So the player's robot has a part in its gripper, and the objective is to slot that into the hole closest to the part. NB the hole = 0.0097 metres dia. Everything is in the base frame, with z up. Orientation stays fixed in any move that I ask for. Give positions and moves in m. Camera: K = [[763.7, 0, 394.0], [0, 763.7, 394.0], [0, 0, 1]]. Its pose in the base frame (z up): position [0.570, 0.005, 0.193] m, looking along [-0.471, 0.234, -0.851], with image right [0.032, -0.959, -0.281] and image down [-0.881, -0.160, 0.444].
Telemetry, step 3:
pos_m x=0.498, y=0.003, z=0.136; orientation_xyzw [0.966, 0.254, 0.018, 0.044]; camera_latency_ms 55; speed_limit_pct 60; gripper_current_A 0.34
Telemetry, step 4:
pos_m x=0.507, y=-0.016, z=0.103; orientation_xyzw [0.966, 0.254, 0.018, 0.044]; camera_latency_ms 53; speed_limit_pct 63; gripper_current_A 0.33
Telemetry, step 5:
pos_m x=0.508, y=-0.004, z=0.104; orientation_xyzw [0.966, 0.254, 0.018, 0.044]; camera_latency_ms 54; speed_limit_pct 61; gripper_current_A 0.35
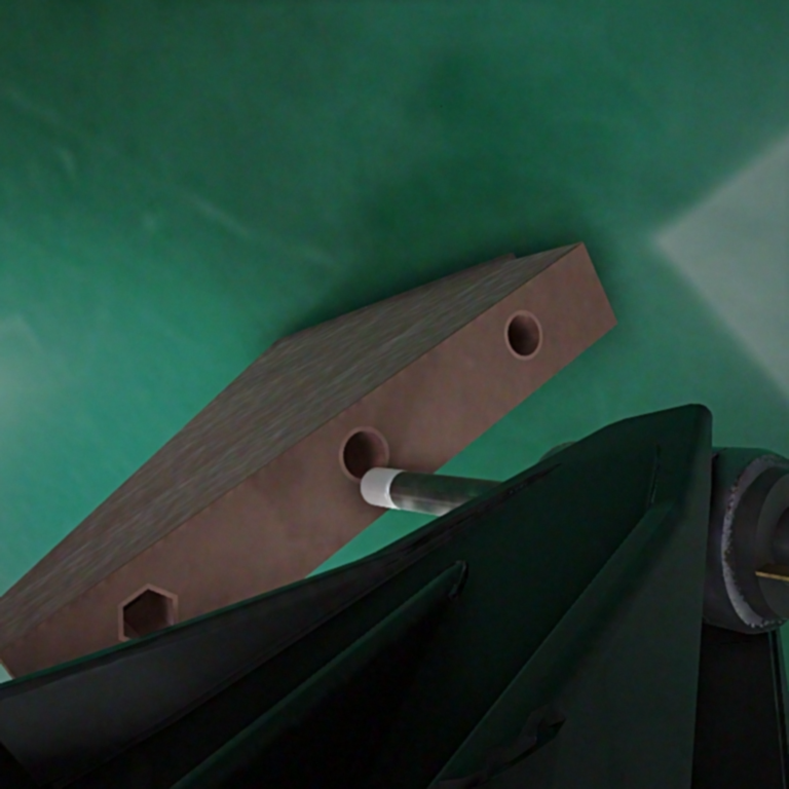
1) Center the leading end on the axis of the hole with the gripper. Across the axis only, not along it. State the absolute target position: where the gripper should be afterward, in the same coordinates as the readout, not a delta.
x=0.513, y=-0.002, z=0.102
